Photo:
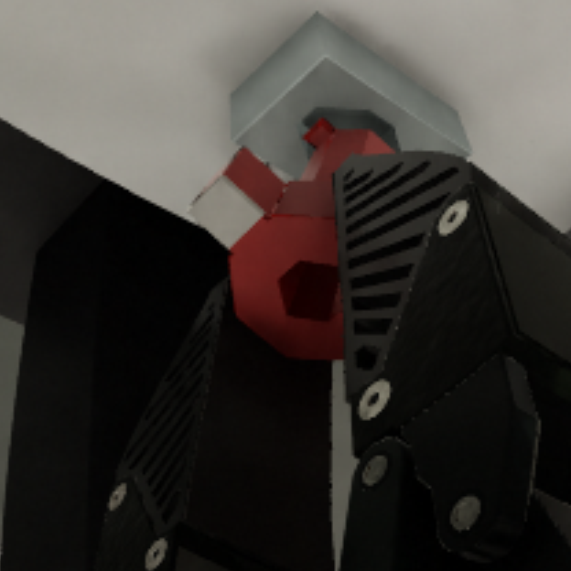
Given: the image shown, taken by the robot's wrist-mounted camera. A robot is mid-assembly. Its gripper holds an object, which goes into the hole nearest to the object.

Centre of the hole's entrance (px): (351, 144)
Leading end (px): (356, 163)
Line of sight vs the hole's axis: 43°
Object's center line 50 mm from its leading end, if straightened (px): (393, 322)
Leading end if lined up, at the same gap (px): (357, 172)
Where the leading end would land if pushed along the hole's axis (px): (350, 134)
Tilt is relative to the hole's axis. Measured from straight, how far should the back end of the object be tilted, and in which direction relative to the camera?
25°, away from the camera
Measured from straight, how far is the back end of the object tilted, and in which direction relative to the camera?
25°, toward the camera
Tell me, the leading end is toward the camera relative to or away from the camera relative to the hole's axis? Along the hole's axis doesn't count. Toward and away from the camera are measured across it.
Toward
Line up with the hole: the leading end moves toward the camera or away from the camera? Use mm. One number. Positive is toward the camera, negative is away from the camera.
-3.5
